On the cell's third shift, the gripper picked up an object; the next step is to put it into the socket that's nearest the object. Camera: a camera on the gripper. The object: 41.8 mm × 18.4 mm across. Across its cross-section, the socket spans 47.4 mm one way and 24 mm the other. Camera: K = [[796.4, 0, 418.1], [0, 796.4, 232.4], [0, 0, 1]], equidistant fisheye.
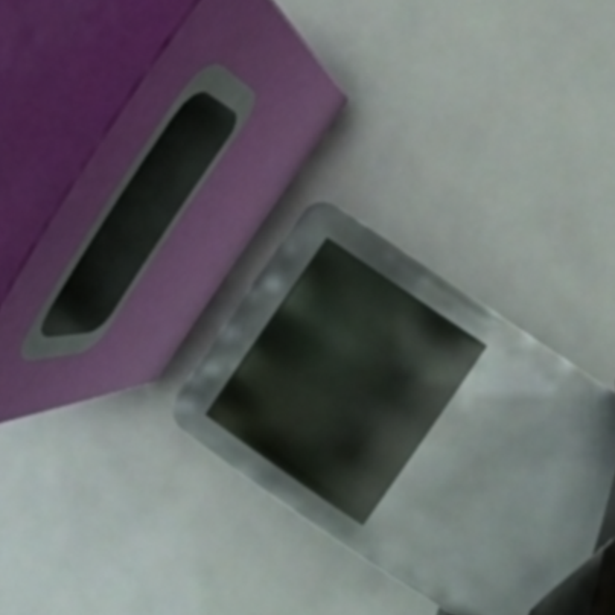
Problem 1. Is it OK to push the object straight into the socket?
Not yet. Turn the object 7 degrees counterclockwise, as seen from its back end. Then guide it straight in.
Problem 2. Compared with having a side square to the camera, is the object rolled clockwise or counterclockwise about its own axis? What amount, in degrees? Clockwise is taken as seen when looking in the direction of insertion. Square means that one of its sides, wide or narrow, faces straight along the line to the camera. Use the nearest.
Counterclockwise, 4 degrees
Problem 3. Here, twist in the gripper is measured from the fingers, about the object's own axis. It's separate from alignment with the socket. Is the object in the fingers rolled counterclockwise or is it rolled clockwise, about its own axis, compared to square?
Clockwise
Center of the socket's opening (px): (140, 221)
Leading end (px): (245, 306)
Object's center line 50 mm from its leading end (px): (509, 487)
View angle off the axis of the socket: 67 degrees
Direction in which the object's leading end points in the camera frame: [-0.83, -0.56, 0.09]
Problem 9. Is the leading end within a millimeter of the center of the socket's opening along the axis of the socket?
No
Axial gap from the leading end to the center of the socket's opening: 23.2 mm
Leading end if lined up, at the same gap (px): (247, 304)
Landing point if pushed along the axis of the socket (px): (138, 222)
